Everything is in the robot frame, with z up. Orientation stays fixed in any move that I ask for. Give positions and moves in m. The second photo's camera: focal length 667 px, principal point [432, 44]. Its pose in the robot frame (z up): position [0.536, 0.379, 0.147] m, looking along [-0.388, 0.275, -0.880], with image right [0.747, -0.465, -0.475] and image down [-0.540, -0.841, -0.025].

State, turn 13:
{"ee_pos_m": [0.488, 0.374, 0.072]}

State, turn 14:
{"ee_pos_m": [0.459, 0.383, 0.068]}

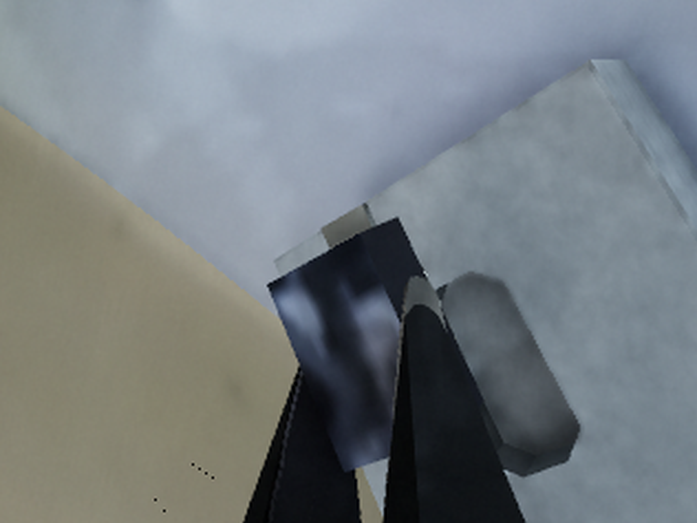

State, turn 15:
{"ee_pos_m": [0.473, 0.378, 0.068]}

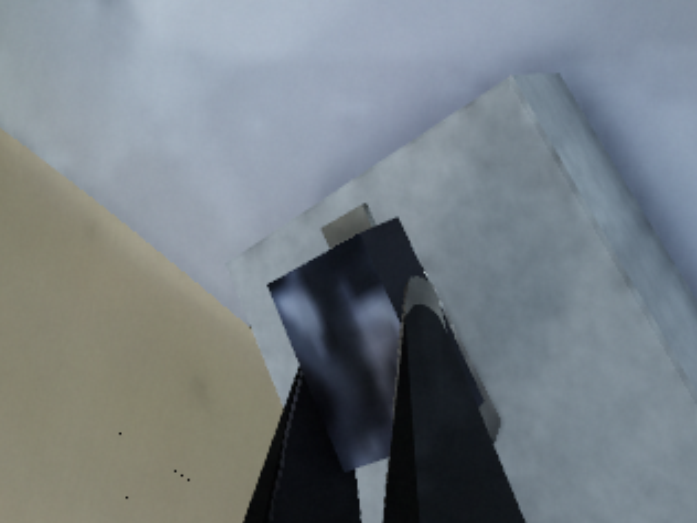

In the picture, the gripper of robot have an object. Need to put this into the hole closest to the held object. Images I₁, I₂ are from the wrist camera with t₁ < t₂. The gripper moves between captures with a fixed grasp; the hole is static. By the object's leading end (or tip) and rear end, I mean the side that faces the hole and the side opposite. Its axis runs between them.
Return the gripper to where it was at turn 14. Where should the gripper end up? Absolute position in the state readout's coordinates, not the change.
[0.459, 0.383, 0.068]

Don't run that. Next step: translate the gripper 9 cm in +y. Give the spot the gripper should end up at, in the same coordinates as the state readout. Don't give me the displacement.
[0.473, 0.468, 0.068]
